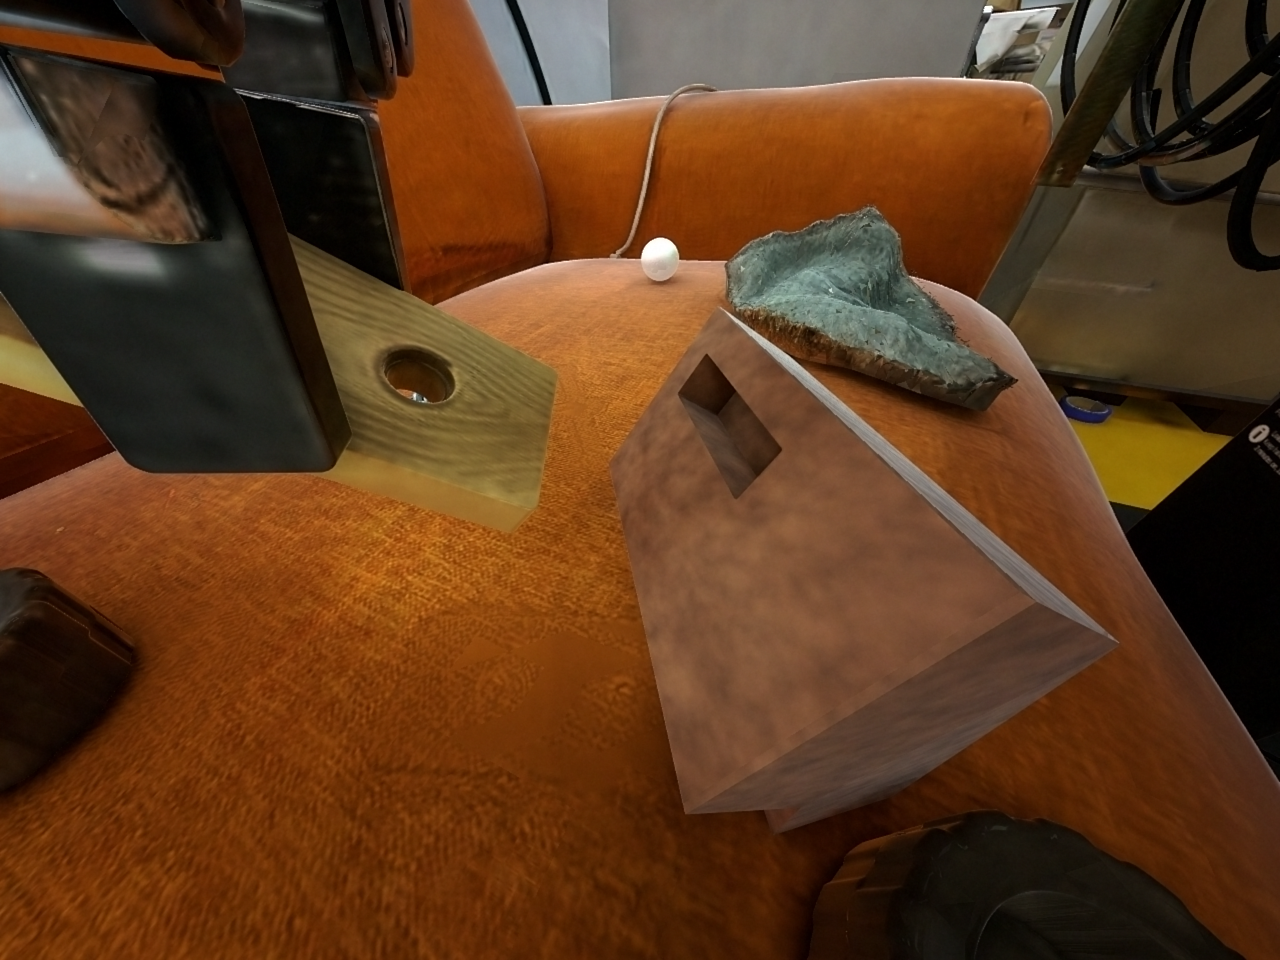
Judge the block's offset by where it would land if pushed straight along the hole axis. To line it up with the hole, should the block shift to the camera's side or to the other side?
the camera's side

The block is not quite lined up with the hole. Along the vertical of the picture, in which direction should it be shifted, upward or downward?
Upward

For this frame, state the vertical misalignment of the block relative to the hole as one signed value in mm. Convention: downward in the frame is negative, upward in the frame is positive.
-21.3 mm

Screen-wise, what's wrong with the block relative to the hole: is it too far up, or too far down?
It's too far down on the screen.
